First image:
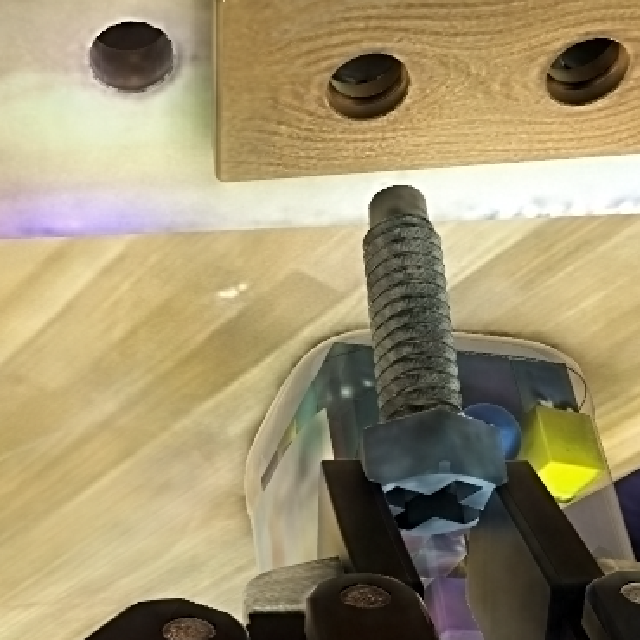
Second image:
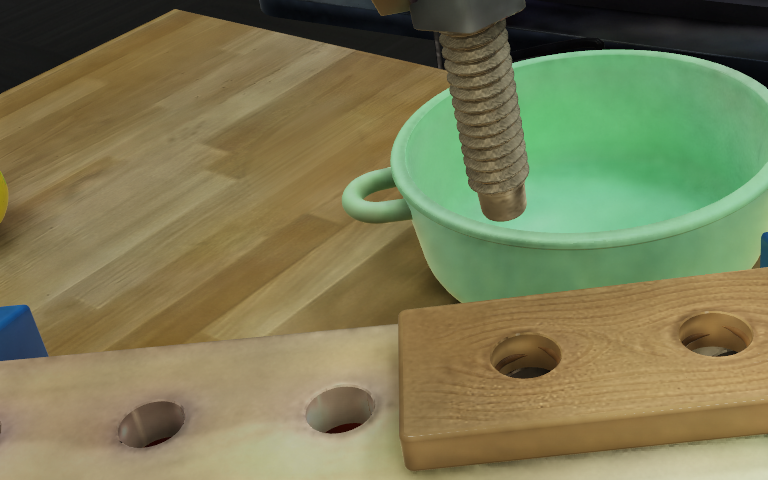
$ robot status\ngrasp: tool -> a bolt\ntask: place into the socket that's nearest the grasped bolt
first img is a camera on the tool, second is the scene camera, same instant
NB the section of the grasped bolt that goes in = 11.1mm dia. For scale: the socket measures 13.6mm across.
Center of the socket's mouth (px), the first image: [368, 88]
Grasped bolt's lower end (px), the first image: [396, 201]
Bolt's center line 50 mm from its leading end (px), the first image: [429, 500]
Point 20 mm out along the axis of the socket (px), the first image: [387, 175]
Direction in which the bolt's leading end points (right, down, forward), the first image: [-0.01, -0.89, 0.45]
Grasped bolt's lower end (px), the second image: [504, 209]
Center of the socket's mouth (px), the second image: [525, 354]
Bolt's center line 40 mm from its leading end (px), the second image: [468, 15]
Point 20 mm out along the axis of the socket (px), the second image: [517, 271]
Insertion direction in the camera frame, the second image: [0.15, 0.83, 0.54]
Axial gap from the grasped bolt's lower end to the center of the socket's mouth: 30.5 mm
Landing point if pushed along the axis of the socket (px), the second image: [518, 338]
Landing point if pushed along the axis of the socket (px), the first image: [366, 62]

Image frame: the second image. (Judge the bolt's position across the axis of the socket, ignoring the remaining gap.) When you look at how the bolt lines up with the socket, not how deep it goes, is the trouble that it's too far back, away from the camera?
Yes

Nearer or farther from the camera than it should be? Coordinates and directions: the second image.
farther

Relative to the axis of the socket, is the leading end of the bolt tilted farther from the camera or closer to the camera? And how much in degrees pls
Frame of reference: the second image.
Farther, 4 degrees

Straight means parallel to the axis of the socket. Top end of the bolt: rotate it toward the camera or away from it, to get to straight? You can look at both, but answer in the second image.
Away

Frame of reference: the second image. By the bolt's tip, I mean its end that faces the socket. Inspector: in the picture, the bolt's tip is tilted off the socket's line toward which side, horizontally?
Right

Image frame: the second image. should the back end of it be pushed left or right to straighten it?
right

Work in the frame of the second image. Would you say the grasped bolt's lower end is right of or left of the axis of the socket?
Left
